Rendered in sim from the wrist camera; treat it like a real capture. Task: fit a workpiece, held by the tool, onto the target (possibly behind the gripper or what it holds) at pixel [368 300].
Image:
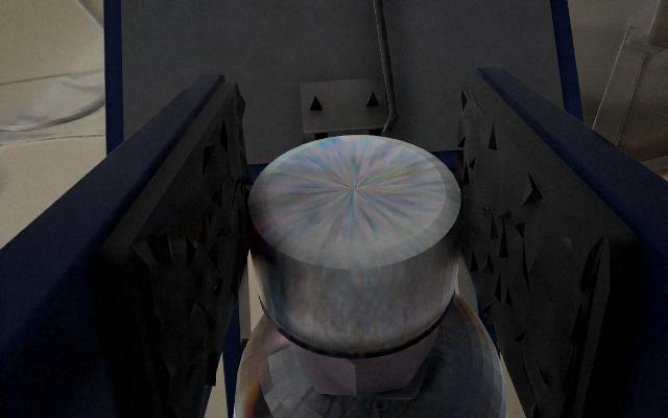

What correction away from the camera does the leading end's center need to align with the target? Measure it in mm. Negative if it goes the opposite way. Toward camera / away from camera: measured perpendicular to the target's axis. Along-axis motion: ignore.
6.1
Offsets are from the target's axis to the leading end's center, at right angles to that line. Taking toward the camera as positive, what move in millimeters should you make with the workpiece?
-6.1 mm
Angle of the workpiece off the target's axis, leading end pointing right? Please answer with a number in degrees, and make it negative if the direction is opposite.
1
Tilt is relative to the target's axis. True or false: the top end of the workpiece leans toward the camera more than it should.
False
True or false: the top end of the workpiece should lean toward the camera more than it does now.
True
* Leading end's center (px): (355,277)
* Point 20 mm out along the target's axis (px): (369,240)
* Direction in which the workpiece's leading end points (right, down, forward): [0.05, 0.76, 0.64]
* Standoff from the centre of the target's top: 18.1 mm
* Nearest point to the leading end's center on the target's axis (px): (369,246)
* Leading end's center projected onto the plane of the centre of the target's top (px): (357,328)
